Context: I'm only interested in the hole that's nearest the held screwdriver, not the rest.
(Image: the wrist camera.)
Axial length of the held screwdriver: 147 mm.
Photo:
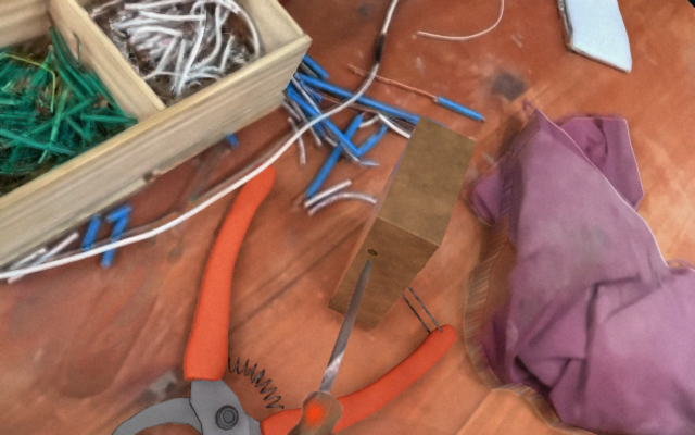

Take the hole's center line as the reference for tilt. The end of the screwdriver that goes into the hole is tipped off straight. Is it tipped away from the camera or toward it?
away
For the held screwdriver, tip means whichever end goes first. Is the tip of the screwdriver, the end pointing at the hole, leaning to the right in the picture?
No
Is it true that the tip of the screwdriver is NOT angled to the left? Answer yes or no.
no
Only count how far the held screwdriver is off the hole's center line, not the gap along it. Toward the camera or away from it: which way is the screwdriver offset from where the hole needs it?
Toward
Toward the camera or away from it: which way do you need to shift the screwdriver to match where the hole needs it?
Away
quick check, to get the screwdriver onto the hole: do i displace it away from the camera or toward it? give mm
away from the camera, 3.4 mm
